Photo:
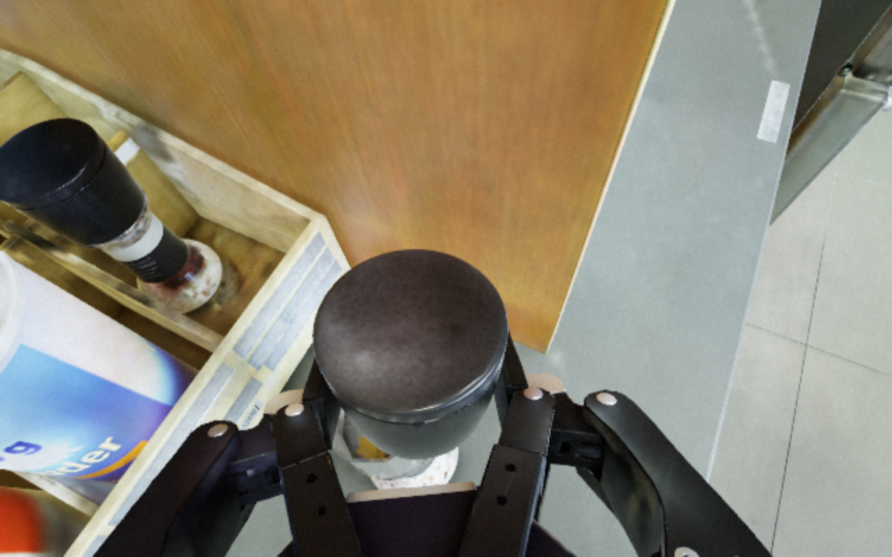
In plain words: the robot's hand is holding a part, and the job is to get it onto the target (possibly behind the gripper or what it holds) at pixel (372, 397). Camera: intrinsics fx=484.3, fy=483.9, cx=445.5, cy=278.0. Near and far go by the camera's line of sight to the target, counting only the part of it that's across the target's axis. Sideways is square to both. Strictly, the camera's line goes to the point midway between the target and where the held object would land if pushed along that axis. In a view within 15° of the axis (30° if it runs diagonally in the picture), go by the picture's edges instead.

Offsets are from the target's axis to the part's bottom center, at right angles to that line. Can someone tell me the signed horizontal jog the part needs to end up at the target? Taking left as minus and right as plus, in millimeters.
-16.2 mm
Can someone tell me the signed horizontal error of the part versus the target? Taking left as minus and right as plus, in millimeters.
+16.2 mm
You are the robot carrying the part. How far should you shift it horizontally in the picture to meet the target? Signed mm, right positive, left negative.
-16.2 mm
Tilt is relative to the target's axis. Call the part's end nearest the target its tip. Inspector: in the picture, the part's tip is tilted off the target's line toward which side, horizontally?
Left
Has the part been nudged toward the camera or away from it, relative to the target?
Toward it
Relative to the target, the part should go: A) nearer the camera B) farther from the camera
B
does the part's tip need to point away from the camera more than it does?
yes
